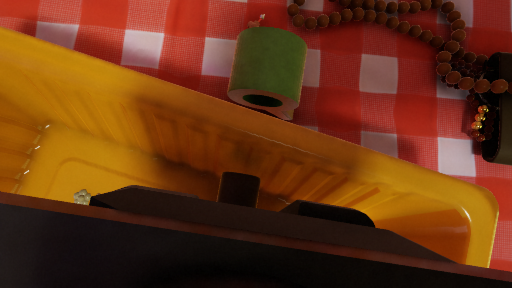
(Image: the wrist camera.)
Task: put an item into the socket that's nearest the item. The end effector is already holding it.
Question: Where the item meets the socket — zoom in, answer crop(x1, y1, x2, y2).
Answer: crop(150, 30, 350, 230)
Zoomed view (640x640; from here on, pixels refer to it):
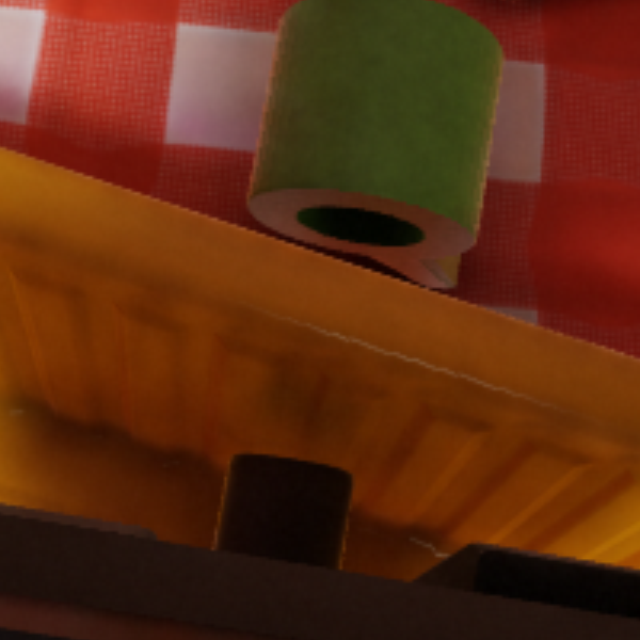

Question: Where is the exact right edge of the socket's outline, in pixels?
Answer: (425, 238)

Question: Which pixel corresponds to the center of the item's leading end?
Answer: (293, 462)

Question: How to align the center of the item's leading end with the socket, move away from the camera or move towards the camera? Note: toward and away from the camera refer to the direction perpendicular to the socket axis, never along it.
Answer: Away

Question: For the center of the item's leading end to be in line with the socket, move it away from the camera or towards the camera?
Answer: Away

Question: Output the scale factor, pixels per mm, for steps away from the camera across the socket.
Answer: 1.6

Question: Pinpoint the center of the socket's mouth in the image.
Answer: (360, 227)

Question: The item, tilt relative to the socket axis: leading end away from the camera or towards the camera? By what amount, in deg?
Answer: Away, 3.5°

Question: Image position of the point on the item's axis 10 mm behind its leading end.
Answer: (281, 529)

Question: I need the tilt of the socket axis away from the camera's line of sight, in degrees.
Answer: 75.0°

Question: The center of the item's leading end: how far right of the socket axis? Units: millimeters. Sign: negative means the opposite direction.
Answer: -4.2

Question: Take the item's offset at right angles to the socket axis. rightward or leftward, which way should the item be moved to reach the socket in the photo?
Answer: rightward

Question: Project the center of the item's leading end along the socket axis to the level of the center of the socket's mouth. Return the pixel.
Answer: (335, 213)

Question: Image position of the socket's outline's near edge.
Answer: (364, 209)
